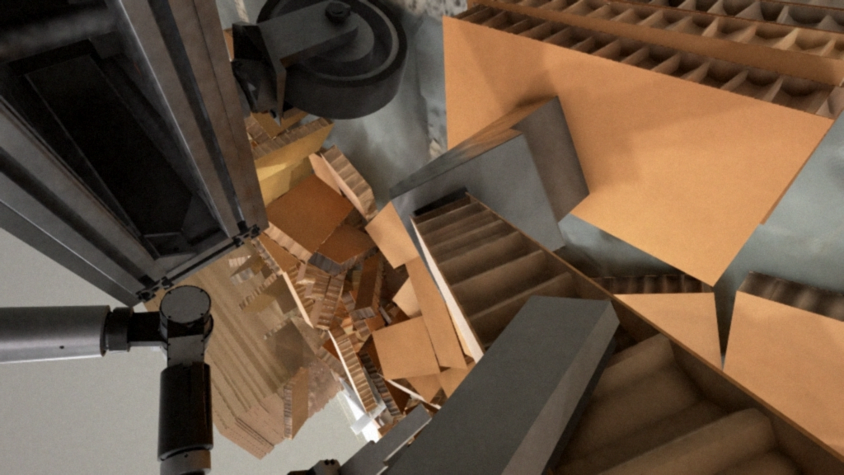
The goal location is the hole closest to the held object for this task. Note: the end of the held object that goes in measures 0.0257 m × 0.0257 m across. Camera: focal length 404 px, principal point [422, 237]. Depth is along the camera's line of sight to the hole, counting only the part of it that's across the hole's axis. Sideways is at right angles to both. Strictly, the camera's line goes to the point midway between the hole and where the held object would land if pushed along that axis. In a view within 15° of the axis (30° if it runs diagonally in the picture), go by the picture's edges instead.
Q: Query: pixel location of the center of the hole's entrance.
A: [452, 224]
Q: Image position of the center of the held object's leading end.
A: [447, 230]
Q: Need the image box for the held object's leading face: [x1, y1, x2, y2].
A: [408, 191, 483, 267]
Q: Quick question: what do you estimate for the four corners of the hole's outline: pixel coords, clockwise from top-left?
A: [412, 211], [468, 184], [491, 236], [438, 262]
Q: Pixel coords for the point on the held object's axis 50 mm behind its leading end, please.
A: [482, 274]
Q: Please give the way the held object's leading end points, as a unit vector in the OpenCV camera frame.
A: [-0.16, -0.29, 0.94]
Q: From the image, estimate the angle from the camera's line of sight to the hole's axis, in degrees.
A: 20.4°
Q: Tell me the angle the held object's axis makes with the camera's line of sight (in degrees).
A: 20.3°
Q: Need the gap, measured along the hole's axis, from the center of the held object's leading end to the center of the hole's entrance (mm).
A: 4.8 mm
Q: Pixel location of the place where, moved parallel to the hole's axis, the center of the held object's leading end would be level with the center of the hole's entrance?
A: [445, 227]
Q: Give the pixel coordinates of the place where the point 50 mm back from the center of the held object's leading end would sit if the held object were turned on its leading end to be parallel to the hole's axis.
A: [473, 281]
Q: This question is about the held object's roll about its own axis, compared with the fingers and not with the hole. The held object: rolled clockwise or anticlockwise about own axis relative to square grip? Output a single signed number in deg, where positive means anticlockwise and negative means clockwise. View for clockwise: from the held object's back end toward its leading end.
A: -9.1
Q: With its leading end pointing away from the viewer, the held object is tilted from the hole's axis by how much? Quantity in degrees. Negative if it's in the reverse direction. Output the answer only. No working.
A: 0.8
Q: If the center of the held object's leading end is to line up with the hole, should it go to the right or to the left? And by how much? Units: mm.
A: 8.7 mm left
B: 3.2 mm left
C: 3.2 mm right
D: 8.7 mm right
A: C
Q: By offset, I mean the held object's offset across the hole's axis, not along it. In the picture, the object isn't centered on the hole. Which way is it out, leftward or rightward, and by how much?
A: Leftward, 3.2 mm
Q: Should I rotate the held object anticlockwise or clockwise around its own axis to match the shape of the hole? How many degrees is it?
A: anticlockwise, 6.0°
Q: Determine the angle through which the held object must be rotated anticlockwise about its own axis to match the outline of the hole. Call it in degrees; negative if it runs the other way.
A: 6.0
